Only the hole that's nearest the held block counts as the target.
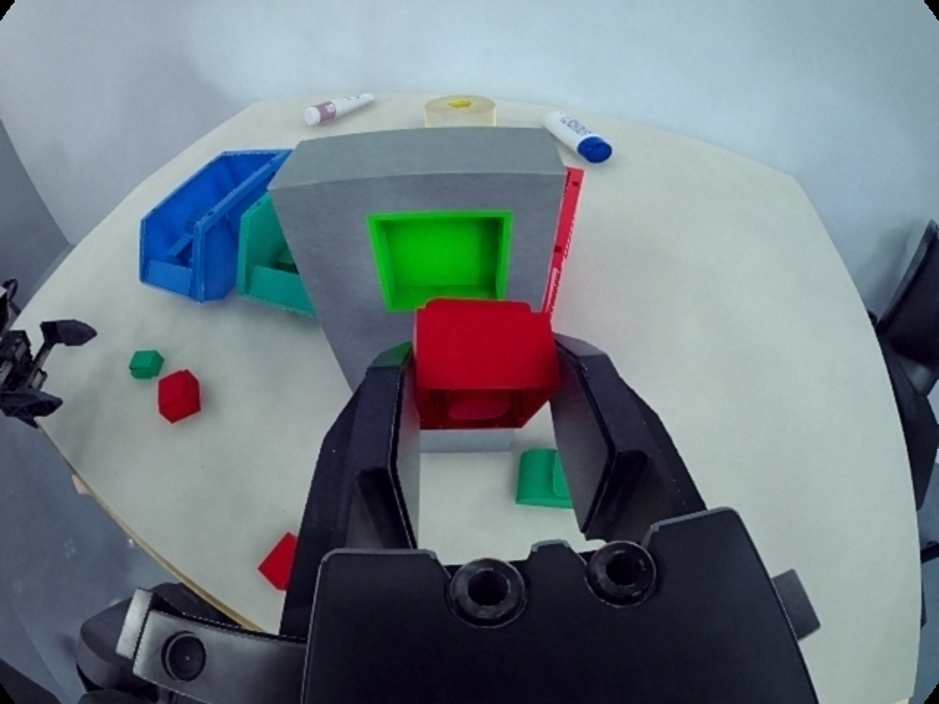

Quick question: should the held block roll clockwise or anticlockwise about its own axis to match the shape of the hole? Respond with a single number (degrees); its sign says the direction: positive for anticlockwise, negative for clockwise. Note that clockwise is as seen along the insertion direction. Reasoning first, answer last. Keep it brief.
Across its leading end, its midline runs from [421, 325] to [519, 328]
Matched to the hole, that would run from [422, 330] to [521, 324]
So it's rolled about 9° clockwise
Final answer: 9

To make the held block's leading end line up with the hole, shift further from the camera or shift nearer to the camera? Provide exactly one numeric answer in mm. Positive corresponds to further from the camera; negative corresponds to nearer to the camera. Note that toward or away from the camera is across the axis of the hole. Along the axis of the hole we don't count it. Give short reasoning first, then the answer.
Leading end at [471, 327], hole at [442, 265]
Gap along the axis ≈ 25.3 mm
Pushed straight in, it lands at [469, 263]
Its miss has a component of 2.3 px nearer to the camera
Scale that way ≈ 2.43 px/mm
Offset = 2.3 / 2.43 = 0.9 mm
Final answer: 0.9

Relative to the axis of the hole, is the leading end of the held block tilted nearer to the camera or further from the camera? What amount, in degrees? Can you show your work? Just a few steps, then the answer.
If it were straight, the held block would be seen about 50° from end-on
It's seen about 59° from end-on
Its tail end leans 59 - 50 = 9° further from the camera, so its leading end points nearer to the camera
Final answer: 9 degrees nearer

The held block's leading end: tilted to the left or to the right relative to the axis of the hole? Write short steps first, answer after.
Leading end at [471, 327]
20 mm back along its center line: [477, 398]
If it were straight, that would be at [474, 393]
The difference has a component of 4.0 px to the right
At about 4.21 px/mm, that's 4.0 / 4.21 = 1.0 mm
Its tail end leans asin(1.0 / 20) = 3° that way, so its leading end points to the left
Final answer: left

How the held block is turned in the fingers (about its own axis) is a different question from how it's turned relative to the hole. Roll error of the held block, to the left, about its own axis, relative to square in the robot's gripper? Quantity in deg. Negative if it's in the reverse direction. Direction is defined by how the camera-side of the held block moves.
-10
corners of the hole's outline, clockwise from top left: [374, 220], [504, 216], [497, 304], [392, 307]
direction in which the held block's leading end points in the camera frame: [-0.06, -0.89, 0.46]
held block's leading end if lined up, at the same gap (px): [439, 329]
